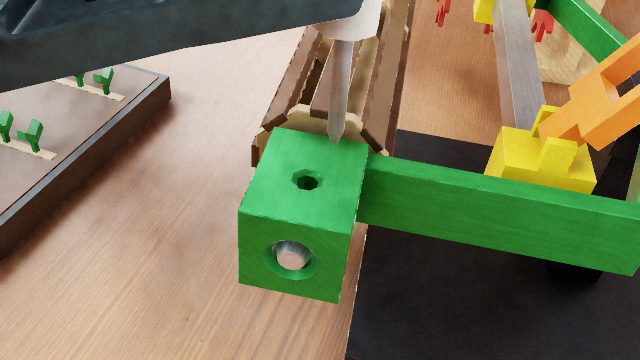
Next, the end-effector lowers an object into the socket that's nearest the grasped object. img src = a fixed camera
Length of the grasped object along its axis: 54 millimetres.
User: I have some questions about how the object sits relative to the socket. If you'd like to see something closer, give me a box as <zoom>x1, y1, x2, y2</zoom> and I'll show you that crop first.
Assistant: <zoom>230, 50, 410, 230</zoom>
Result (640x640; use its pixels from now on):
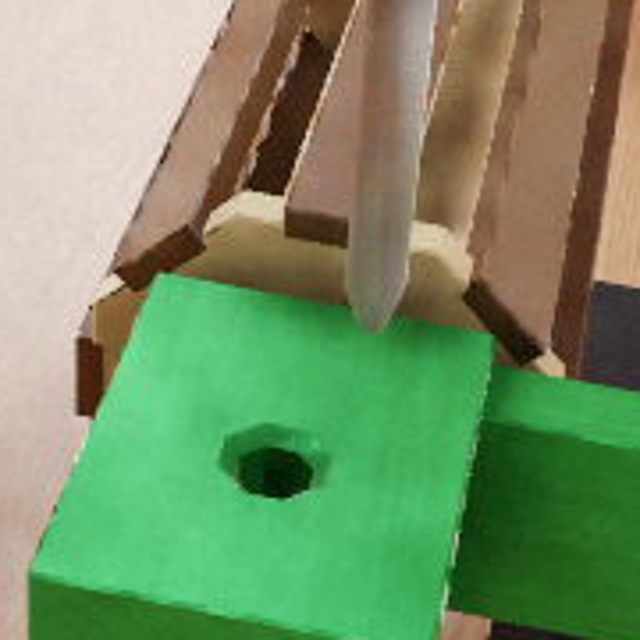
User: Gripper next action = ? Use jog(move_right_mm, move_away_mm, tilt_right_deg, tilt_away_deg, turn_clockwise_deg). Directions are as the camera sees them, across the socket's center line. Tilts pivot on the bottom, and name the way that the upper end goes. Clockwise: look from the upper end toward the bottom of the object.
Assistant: jog(-5.8, -5.4, 2, -1, 0)
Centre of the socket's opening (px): x=274, y=461
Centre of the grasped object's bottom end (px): x=371, y=329
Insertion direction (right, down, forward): [-0.09, 0.74, 0.66]
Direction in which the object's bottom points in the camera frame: [-0.06, 0.75, 0.65]
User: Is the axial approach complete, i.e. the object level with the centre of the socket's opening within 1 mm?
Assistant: No
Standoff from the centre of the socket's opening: 8.9 mm
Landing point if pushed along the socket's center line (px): x=358, y=423
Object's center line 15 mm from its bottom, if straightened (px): x=394, y=153
